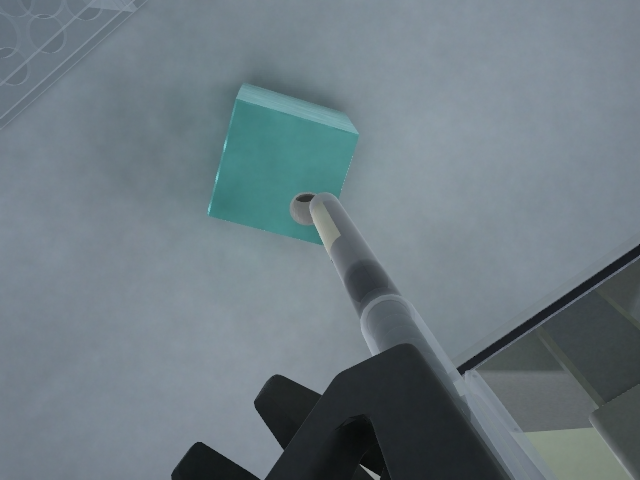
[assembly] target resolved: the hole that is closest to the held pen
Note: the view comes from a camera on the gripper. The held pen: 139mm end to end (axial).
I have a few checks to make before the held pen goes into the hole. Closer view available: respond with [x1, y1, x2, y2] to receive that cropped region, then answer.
[280, 130, 400, 250]
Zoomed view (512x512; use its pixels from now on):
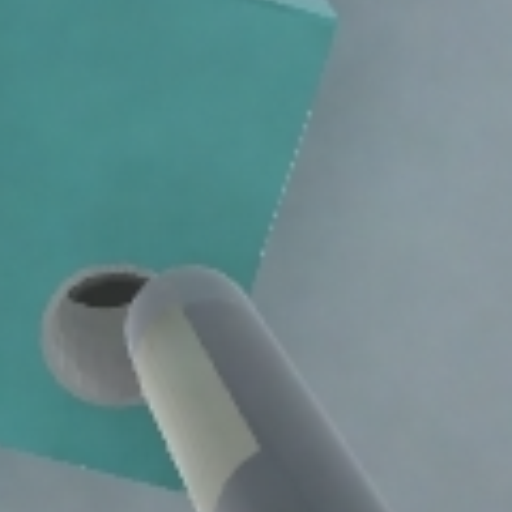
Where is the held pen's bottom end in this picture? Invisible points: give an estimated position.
[184, 318]
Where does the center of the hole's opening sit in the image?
[117, 334]
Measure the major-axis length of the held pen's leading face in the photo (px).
120 px
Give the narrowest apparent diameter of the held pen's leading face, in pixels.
112 px
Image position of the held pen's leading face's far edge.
[195, 375]
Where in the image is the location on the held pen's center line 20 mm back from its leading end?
[229, 399]
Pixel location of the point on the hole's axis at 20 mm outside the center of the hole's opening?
[131, 422]
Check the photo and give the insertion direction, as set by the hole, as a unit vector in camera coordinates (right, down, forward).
[-0.07, -0.37, 0.93]
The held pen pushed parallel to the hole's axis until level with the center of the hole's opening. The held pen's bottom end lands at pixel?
[172, 272]
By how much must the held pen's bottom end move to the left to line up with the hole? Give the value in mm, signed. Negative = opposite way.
5.3
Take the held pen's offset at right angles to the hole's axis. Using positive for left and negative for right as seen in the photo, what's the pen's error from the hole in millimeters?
-5.3 mm
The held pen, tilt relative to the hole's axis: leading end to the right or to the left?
Left
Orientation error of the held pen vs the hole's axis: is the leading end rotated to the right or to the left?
Left
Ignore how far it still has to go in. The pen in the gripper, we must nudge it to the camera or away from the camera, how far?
Away from the camera, 4.2 mm.
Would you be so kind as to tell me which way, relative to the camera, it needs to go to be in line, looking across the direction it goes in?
Away from the camera
